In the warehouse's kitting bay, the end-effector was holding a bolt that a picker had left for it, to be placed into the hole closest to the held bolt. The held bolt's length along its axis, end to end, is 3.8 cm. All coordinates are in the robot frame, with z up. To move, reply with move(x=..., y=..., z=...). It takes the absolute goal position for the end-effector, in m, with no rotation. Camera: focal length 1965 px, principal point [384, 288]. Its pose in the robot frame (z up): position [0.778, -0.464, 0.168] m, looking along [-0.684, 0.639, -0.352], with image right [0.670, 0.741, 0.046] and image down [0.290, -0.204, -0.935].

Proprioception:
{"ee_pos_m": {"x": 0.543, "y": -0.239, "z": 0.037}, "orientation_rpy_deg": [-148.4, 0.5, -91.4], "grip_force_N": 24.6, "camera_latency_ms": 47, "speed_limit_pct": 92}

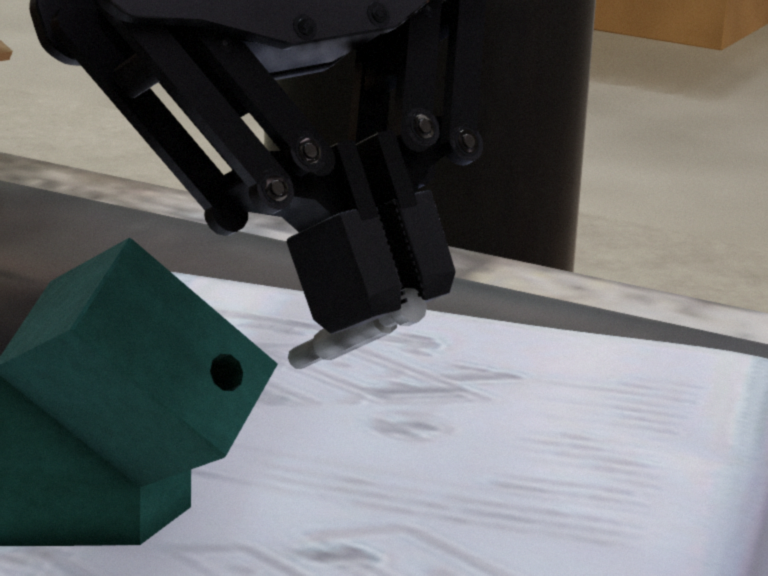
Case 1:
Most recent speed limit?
92%
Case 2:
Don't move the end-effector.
move(x=0.543, y=-0.239, z=0.037)
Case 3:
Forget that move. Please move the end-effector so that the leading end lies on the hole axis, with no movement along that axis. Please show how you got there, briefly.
Now at {"x": 0.543, "y": -0.239, "z": 0.037}
Move by {"x": -0.001, "y": -0.004, "z": 0.002}
x: 0.543 - 0.001 = 0.542
y: -0.239 - 0.004 = -0.243
z: 0.037 + 0.002 = 0.039
So: move(x=0.542, y=-0.243, z=0.039)
